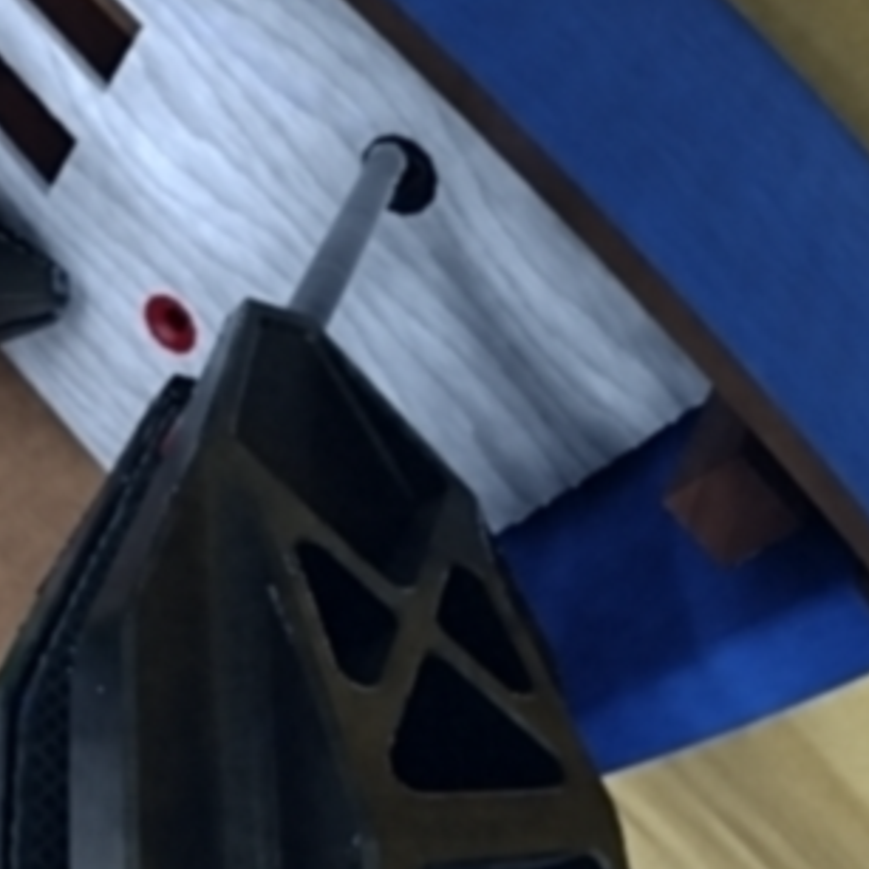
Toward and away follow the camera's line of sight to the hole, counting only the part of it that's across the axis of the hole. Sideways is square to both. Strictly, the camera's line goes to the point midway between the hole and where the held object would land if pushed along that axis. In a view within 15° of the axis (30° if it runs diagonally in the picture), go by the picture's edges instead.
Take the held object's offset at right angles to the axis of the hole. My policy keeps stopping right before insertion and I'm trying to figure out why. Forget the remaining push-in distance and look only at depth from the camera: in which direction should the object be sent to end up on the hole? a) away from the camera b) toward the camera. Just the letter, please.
a
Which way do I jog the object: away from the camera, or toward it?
away
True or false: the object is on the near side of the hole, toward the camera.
True
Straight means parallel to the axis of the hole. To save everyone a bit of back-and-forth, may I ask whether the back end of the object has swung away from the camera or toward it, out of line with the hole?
Toward
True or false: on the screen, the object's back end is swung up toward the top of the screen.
False
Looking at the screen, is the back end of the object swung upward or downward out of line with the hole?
downward
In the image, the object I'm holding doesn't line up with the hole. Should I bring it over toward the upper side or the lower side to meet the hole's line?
lower
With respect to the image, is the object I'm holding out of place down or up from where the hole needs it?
up
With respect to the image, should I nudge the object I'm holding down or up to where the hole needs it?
down
